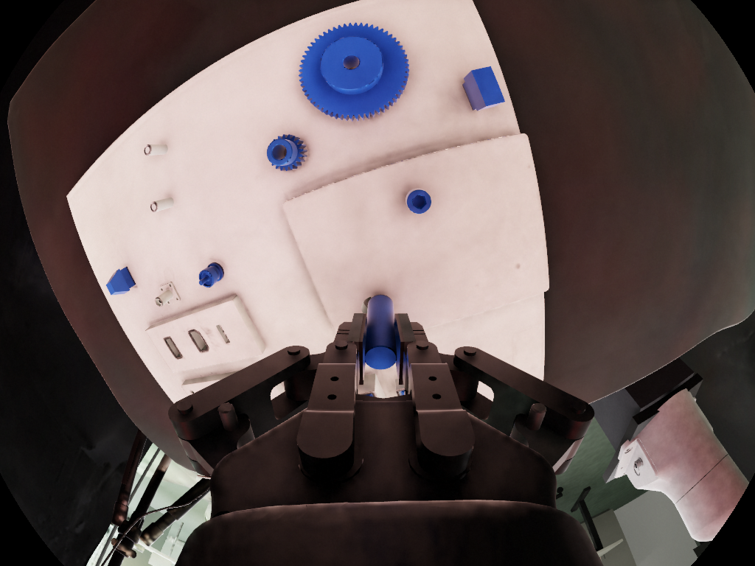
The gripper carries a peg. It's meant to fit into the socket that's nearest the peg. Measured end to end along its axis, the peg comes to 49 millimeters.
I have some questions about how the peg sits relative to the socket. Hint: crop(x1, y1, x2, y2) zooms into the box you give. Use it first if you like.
crop(340, 250, 470, 380)
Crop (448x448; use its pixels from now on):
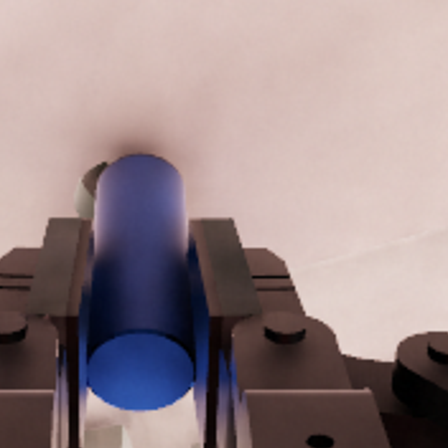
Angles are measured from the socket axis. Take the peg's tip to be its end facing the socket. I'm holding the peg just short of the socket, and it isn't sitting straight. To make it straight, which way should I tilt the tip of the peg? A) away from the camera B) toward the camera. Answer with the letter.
A
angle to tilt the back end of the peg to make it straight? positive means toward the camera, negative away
+4°
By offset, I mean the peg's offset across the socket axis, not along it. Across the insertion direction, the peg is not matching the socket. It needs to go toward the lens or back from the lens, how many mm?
Back from the lens, 3.7 mm.
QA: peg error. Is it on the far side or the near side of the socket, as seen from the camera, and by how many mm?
Near side, 3.7 mm
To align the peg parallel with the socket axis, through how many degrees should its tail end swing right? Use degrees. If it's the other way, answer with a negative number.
-1
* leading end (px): (140, 190)
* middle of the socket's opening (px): (120, 201)
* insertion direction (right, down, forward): [0.02, -0.40, 0.92]
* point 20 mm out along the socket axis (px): (117, 258)
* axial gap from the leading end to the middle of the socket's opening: 2.3 mm
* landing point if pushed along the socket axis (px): (140, 184)
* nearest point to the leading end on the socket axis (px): (120, 207)
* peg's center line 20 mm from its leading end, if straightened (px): (139, 246)
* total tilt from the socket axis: 4 degrees
